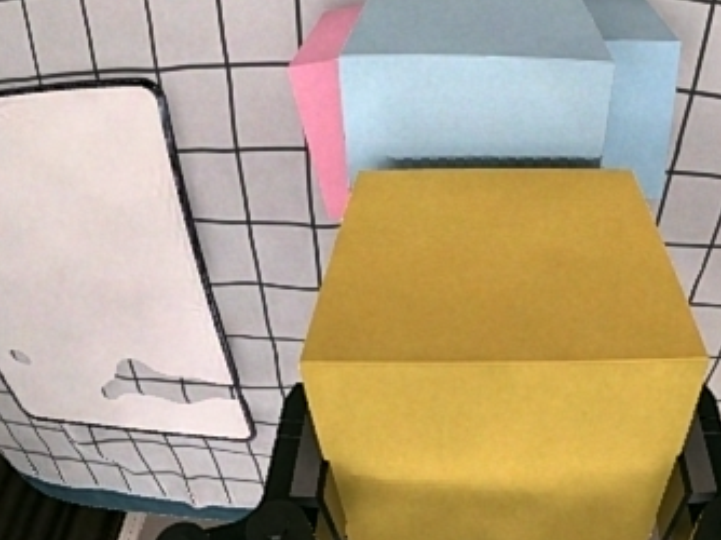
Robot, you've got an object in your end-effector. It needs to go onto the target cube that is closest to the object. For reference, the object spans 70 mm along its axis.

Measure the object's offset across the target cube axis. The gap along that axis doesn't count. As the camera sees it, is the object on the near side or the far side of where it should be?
the far side
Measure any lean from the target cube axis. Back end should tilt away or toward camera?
away
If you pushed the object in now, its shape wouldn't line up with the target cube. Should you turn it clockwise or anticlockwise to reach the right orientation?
Turn it clockwise.
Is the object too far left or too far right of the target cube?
right
